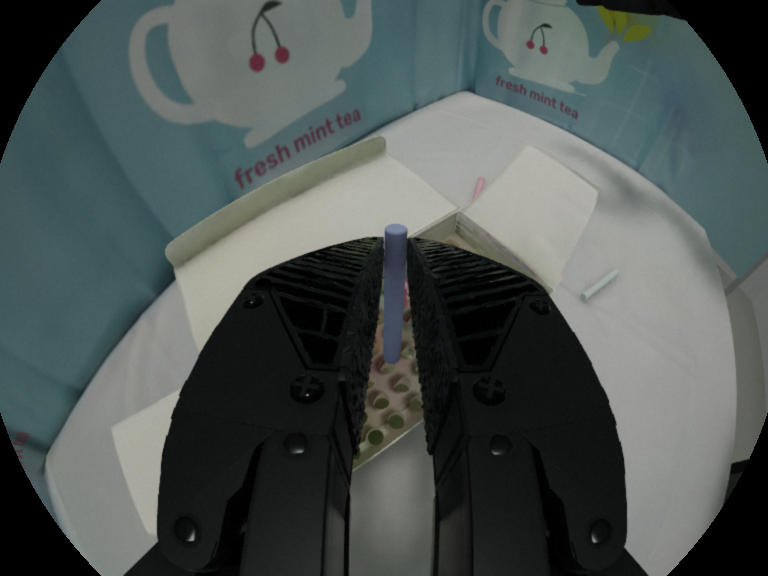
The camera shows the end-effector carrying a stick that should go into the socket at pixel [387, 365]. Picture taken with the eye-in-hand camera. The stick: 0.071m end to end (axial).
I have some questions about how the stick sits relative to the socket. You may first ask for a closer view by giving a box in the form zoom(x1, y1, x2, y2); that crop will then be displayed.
zoom(320, 300, 420, 400)
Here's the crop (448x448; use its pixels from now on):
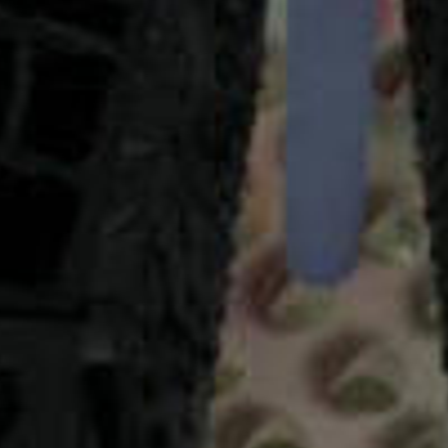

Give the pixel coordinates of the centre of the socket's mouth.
x=301, y=292

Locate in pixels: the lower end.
x=322, y=255

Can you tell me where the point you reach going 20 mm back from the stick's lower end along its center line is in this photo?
x=326, y=136

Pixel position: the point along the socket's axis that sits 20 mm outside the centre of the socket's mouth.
x=299, y=236

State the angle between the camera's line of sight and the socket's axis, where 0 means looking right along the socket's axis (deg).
16.2

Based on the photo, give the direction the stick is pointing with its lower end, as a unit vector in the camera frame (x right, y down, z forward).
[0.00, 0.78, 0.62]

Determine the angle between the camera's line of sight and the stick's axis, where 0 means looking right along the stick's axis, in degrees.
37.2

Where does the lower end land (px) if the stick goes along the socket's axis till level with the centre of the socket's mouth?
x=322, y=261

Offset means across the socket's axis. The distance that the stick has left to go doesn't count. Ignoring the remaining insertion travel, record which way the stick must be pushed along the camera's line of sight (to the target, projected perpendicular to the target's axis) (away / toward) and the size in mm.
Toward, 4 mm

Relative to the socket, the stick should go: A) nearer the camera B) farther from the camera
A

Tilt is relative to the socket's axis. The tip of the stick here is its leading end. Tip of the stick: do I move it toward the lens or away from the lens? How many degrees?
Away from the lens, 19.3°

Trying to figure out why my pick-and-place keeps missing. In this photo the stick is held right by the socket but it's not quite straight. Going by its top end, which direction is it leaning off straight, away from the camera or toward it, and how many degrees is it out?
Away from the camera, 19.3°

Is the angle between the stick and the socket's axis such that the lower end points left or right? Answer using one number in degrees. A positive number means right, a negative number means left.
-1.4

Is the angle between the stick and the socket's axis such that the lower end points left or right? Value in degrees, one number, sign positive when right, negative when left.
-1.4
